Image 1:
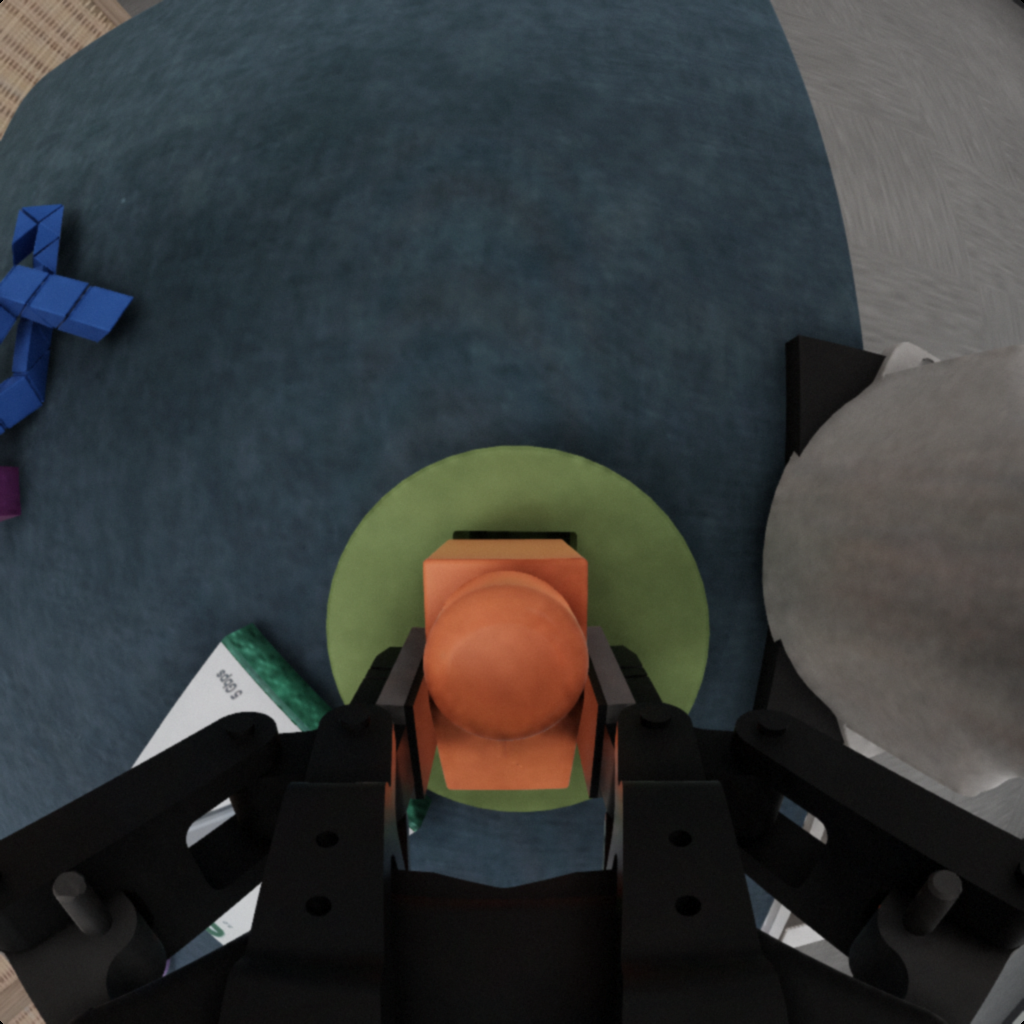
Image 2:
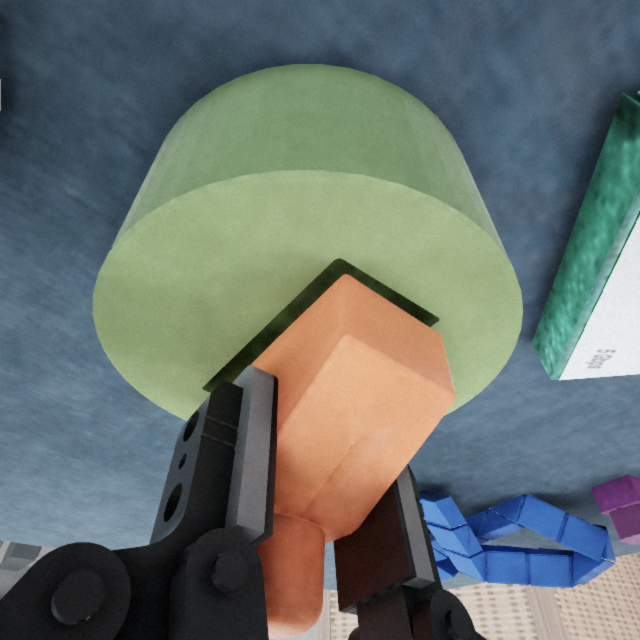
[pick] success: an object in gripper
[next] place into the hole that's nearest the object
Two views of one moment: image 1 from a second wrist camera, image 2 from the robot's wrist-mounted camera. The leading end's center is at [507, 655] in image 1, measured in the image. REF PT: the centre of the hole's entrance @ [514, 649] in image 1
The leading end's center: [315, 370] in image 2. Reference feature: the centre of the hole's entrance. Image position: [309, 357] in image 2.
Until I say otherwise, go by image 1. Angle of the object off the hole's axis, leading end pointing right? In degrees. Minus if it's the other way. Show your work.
Leading end at [507, 655]
50 mm back along its center line: [503, 746]
If it were straight, that would be at [487, 742]
The difference has a component of 16.7 px right
At about 5.7 px/mm, that's 16.7 / 5.7 = 2.9 mm
Its back end leans asin(2.9 / 50) = 3° that way, so its leading end points left
Answer: -3

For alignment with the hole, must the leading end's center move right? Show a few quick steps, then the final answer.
Leading end at [507, 655], hole at [514, 649]
Gap along the axis ≈ 4.1 mm
Pushed straight in, it lands at [508, 651]
Its miss has a component of 5.3 px left
Scale that way ≈ 3.6 px/mm
Offset = 5.3 / 3.6 = 1.5 mm
Answer: yes

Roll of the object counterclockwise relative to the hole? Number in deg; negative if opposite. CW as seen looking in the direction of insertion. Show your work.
Across its leading end, its midline runs from [449, 655] to [564, 654]
Matched to the hole, that would run from [449, 654] to [564, 655]
So it's rolled about 1° counterclockwise
Answer: 1

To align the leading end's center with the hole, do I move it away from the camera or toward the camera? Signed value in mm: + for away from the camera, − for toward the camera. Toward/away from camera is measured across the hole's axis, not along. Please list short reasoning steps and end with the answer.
Image 1: leading end at [507, 655], hole at [514, 649]
Image 2: leading end at [315, 370], hole at [309, 357]
Let g be the gap along the axis, d the offset away from image 1's camera, and s the offset to the right in image 1
s ≈ -1.5 mm
In image 1 it looks 2.0 mm out along the axis: 0.31 g + 0.95 d + 0.02 s = 2.0
In image 2 it looks 3.5 mm out along the axis: 0.8 g - 0.41 d - 0.43 s = 3.5
Solving: g = 4.0 mm, d = 0.8 mm
Answer: -0.8
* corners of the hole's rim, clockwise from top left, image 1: [452, 530], [577, 531], [570, 752], [457, 749]
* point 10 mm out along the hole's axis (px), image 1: [511, 660]
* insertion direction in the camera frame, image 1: [0.06, -0.03, 1.00]
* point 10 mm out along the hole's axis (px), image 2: [308, 388]
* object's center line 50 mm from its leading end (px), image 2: [305, 579]
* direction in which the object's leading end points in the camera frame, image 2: [0.03, -0.72, 0.70]
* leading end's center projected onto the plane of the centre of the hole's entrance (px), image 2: [315, 358]

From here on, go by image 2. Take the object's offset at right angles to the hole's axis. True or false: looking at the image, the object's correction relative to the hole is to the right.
False

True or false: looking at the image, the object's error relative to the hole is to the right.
True
